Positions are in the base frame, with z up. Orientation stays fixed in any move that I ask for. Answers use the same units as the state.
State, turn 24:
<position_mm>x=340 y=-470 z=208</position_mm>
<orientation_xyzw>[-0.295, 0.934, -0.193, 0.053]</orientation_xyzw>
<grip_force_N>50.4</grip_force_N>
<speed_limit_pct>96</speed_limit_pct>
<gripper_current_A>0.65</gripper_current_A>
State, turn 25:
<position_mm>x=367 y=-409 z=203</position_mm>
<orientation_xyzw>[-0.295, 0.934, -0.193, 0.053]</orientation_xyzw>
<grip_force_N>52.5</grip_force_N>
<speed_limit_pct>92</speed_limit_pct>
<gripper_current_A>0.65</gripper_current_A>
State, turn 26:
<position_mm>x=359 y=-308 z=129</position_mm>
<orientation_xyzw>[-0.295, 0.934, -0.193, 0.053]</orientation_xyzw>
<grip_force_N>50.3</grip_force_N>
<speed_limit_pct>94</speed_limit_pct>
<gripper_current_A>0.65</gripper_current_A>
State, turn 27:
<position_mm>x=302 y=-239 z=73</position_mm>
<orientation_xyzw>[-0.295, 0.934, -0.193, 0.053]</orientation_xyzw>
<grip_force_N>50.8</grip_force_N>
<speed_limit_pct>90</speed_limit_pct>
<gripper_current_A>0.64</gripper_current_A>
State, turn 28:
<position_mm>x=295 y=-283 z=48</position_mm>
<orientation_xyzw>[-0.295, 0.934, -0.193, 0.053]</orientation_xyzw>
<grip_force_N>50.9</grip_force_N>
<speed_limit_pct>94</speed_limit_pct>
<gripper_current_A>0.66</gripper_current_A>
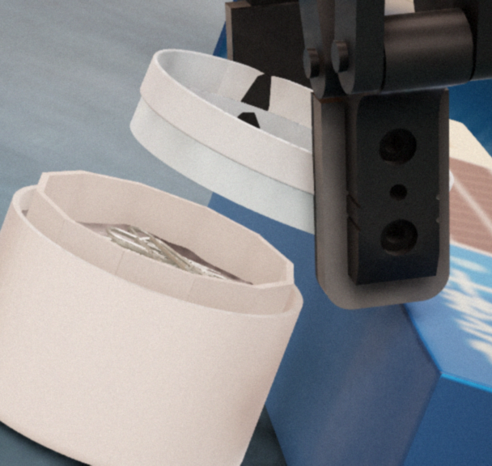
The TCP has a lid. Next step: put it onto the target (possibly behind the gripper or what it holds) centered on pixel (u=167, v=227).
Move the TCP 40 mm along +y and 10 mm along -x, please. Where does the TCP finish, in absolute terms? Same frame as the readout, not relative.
x=285 y=-243 z=48
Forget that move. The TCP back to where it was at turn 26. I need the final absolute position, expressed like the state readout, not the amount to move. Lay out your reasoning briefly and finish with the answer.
Now at x=295 y=-283 z=48
Move by x=64 y=-25 z=81
x: 295 + 64 = 359
y: -283 - 25 = -308
z: 48 + 81 = 129
=> x=359 y=-308 z=129
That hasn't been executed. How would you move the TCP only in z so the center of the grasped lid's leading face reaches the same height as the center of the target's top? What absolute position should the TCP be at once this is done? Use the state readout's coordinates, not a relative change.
x=295 y=-283 z=34
